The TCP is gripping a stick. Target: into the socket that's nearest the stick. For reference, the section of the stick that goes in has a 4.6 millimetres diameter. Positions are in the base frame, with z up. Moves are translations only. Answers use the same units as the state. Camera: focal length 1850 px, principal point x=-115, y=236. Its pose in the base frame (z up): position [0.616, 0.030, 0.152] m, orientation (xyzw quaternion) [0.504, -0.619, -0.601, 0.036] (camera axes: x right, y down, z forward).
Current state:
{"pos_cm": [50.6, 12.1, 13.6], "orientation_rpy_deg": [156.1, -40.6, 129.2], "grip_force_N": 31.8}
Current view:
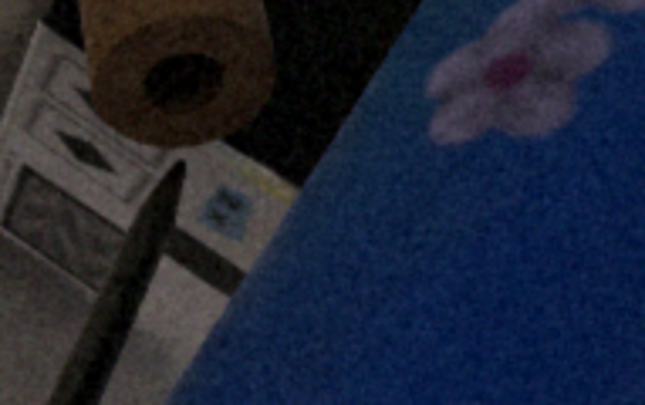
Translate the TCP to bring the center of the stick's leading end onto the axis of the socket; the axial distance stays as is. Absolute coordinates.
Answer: [51.1, 11.9, 13.4]
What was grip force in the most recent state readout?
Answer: 31.8 N
